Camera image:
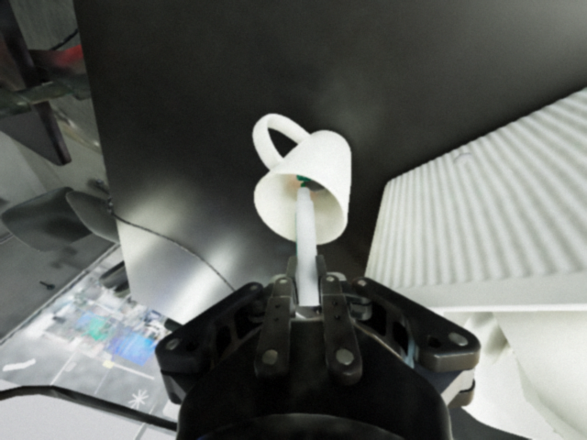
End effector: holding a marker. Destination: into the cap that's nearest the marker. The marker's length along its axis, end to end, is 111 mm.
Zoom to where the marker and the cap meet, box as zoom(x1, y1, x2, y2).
zoom(260, 130, 360, 230)
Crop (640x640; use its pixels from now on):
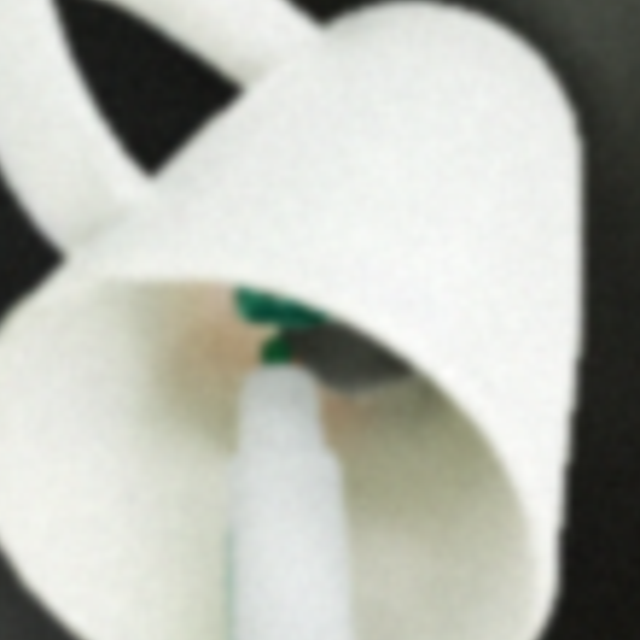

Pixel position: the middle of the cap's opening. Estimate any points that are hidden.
(288,314)

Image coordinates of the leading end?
(275,339)

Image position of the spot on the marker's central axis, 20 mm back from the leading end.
(281,458)

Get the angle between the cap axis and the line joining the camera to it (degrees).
75.6°

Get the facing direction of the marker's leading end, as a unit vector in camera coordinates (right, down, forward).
[-0.03, -0.95, 0.31]

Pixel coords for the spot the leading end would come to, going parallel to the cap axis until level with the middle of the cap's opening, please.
(276,321)

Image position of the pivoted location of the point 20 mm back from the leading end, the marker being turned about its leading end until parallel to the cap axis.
(271,467)

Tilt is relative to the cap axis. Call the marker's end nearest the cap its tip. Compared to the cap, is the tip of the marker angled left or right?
Left.

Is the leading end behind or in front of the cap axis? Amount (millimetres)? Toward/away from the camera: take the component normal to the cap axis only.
Unclear from this view: probably between 2.0 mm in front and 13.0 mm behind. I'd look again from closer, or from another side.

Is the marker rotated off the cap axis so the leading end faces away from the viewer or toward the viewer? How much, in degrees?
away, 15.2°

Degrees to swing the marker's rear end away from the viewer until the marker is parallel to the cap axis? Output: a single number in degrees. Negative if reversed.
15.2
